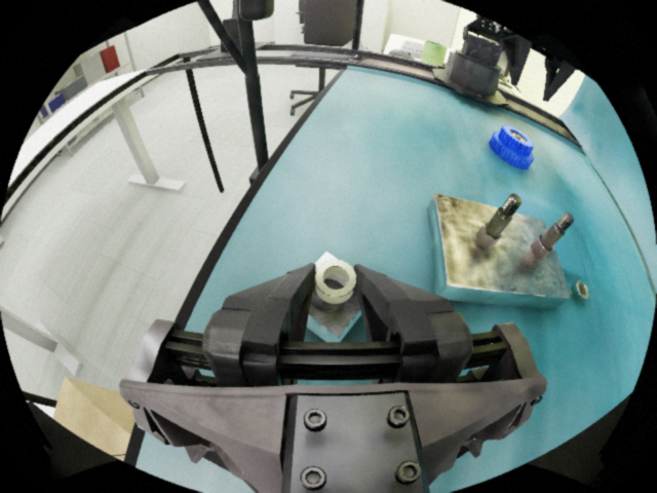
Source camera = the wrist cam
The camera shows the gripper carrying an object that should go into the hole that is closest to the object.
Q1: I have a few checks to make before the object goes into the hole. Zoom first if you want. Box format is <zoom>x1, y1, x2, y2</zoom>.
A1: <zoom>280, 230, 390, 340</zoom>
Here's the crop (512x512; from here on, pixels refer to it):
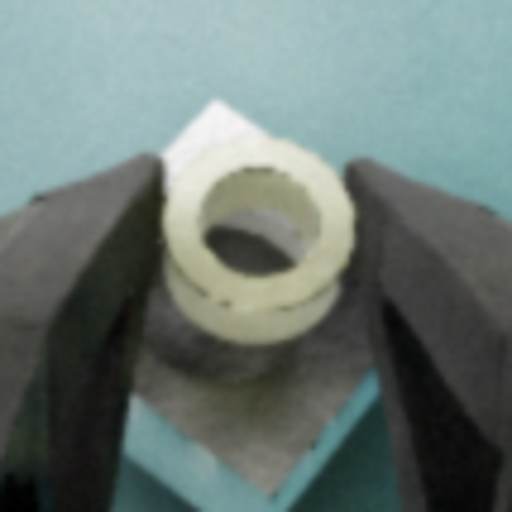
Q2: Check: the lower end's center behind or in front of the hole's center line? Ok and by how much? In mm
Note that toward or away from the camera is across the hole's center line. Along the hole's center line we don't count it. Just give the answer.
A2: 3.5 mm behind
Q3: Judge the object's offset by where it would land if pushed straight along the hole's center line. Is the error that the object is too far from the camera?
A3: Yes
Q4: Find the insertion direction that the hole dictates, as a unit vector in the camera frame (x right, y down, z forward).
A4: [-0.05, 0.57, 0.82]
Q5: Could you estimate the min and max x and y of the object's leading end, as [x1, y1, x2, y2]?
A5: [163, 178, 345, 344]
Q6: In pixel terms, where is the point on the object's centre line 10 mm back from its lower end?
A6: [258, 227]
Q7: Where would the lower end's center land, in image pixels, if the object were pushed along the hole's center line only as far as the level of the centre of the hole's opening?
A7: [252, 270]
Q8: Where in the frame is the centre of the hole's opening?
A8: [220, 289]
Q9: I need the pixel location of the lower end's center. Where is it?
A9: [254, 258]
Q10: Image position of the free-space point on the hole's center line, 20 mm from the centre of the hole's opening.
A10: [228, 222]
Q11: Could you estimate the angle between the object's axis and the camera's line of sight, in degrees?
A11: 24
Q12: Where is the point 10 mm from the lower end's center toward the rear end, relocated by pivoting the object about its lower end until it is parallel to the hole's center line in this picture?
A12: [259, 224]
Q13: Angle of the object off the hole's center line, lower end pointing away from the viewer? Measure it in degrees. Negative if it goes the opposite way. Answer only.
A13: 2
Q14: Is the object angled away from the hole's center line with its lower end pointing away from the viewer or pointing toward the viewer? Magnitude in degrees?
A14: 2° away
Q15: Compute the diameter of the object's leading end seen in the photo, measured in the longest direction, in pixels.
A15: 183
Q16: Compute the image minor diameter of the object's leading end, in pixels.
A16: 165
